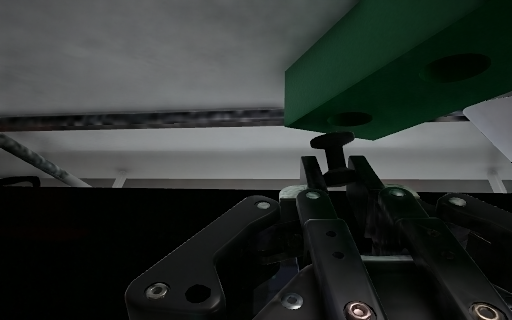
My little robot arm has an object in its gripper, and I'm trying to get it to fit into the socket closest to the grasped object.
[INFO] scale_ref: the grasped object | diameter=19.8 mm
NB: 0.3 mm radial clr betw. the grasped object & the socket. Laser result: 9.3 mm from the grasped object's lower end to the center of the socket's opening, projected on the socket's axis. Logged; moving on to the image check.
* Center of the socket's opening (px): [349, 119]
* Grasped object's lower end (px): [331, 136]
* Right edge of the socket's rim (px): [373, 118]
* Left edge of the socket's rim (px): [327, 120]
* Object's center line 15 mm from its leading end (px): [337, 169]
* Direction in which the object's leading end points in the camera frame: [-0.14, -0.97, 0.17]
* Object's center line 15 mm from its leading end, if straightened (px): [332, 169]
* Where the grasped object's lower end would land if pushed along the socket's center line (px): [331, 117]
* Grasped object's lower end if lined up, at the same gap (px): [350, 139]
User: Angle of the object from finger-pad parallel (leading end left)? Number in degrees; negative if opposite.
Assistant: +8
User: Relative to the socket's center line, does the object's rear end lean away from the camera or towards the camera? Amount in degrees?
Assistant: 5° away
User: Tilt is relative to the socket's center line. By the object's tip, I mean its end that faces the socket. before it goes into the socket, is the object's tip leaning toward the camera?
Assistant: yes
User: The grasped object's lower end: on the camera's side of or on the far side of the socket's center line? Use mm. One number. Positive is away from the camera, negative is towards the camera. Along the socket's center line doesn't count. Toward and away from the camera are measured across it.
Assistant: -4.8
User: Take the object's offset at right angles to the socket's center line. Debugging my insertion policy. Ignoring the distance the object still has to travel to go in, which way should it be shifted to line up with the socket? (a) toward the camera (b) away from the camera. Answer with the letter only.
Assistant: b
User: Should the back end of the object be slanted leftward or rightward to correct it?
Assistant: It should be slanted leftward.
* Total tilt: 10°
